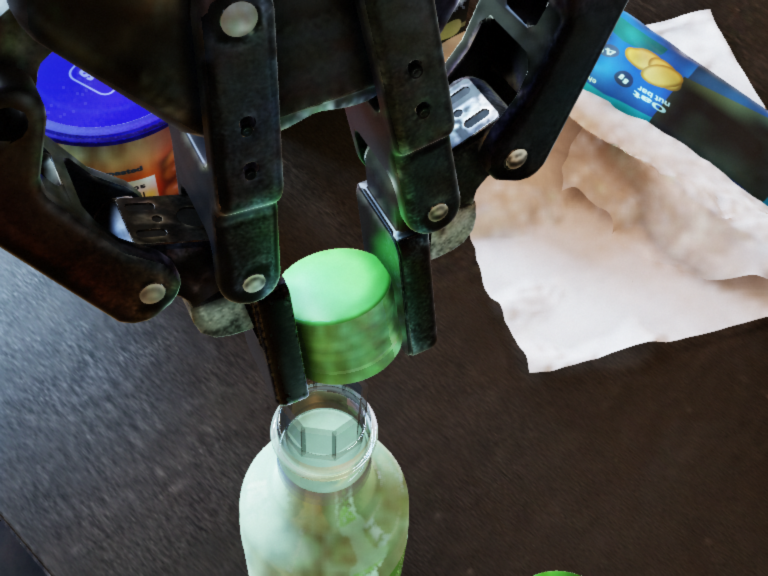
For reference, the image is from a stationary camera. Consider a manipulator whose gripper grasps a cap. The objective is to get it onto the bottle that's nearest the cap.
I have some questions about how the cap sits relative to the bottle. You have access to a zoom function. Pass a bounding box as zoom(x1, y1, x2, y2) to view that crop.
zoom(210, 220, 440, 450)
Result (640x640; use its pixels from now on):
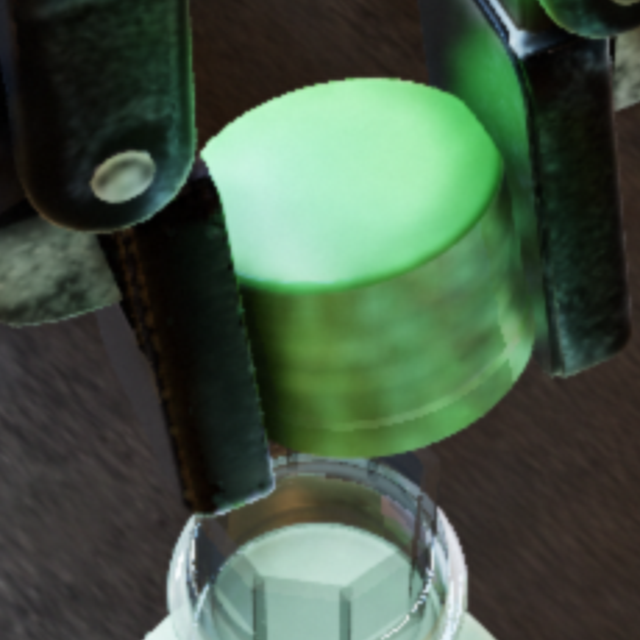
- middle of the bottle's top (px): [317, 489]
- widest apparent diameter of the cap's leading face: 321 px
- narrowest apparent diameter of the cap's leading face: 215 px
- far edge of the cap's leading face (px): [386, 239]
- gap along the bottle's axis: 10 mm
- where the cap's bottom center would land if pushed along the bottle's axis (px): [375, 405]
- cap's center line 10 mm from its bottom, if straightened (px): [379, 281]
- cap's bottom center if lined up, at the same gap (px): [317, 432]

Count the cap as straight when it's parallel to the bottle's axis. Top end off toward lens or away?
away

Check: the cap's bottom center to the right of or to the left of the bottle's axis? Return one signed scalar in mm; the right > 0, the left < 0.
5

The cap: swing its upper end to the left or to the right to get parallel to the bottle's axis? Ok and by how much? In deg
11 degrees right

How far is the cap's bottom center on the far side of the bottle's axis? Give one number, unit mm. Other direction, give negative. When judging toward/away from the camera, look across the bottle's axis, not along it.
8
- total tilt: 20 degrees
